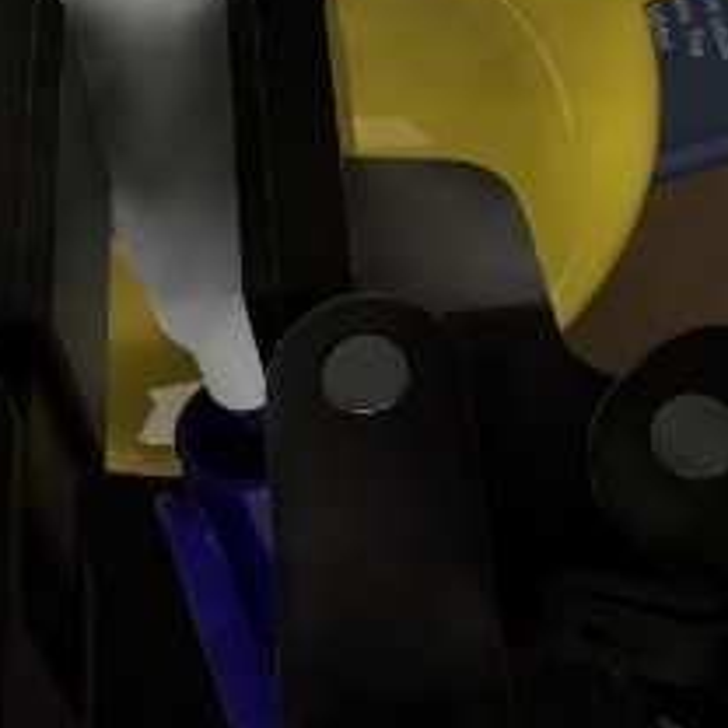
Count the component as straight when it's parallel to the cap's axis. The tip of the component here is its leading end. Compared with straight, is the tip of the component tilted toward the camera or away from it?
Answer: The tip is tilted 7° away from the camera.
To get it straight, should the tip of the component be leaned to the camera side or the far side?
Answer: Lean it 7° to the camera side.
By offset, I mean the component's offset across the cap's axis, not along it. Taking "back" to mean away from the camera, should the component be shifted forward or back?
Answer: back
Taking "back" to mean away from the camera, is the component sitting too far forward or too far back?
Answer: too far forward
